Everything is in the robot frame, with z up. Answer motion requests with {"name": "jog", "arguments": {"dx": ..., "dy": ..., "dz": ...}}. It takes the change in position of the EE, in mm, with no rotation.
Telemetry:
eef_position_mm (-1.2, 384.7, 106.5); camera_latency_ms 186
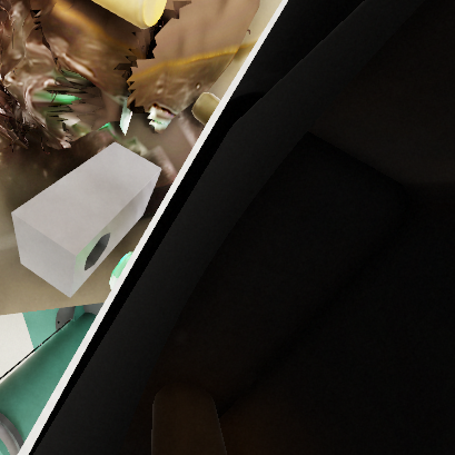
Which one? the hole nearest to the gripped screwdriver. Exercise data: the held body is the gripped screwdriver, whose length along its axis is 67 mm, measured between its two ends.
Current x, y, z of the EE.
(-1.2, 384.7, 106.5)
